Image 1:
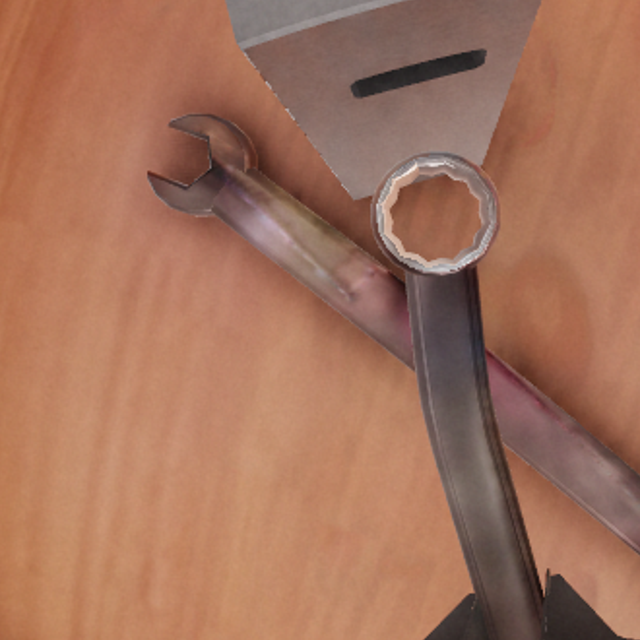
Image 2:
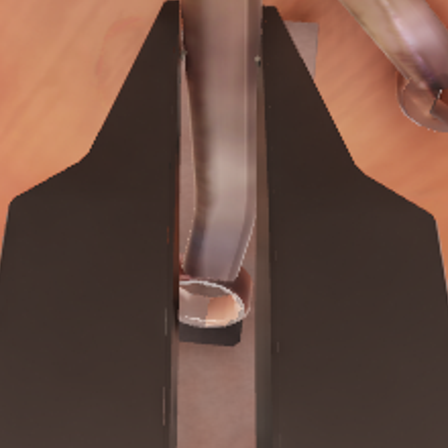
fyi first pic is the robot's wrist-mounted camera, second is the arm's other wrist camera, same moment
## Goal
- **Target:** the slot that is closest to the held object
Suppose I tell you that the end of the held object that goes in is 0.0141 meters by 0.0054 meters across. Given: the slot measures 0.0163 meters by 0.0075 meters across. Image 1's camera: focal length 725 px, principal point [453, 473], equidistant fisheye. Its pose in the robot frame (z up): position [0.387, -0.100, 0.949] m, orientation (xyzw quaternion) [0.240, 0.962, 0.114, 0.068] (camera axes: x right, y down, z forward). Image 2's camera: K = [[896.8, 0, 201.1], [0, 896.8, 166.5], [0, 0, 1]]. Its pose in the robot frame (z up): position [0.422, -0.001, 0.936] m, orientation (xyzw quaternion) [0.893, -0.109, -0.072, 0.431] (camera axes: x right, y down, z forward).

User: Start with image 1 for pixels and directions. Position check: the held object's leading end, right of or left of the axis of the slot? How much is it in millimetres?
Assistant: Left, 2.7 mm
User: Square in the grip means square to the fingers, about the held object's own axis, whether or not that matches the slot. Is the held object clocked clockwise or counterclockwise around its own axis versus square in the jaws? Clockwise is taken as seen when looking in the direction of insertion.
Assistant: Clockwise
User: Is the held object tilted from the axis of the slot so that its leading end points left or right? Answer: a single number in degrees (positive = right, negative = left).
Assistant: 0
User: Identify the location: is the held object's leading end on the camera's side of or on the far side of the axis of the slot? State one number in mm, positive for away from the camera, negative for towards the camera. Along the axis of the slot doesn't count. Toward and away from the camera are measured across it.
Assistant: -4.5
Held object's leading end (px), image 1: [418, 155]
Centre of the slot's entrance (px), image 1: [418, 73]
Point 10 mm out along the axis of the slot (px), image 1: [441, 149]
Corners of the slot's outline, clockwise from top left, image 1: [348, 82], [487, 46], [483, 67], [355, 100]
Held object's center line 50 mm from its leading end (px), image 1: [533, 573]
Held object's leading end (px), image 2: [204, 315]
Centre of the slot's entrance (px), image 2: [193, 322]
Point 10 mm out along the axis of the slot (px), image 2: [190, 291]
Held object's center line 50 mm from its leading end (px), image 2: [192, 91]
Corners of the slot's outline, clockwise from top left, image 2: [149, 297], [244, 307], [239, 348], [141, 336]
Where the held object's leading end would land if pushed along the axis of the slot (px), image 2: [206, 348]
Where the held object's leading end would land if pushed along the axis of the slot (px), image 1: [393, 68]
